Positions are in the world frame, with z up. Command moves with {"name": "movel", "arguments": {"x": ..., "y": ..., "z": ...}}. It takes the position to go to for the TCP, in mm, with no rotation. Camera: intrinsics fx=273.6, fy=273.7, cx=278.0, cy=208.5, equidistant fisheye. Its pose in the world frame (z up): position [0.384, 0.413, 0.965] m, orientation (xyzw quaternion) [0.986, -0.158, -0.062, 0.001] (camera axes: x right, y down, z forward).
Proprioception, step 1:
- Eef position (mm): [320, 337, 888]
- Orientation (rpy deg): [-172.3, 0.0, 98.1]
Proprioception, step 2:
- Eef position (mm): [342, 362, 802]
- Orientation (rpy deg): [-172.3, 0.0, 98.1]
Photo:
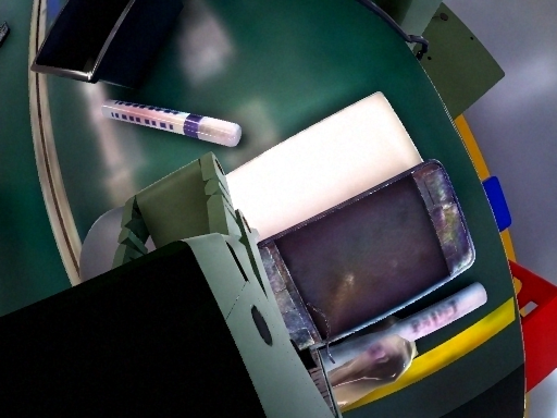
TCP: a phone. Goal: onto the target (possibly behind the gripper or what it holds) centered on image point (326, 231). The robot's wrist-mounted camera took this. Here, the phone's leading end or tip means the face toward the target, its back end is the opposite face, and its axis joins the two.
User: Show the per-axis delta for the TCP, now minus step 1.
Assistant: [22, 25, -86]
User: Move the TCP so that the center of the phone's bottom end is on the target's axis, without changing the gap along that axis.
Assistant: {"name": "movel", "arguments": {"x": 339, "y": 386, "z": 802}}
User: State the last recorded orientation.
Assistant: [-172.3, 0.0, 98.1]
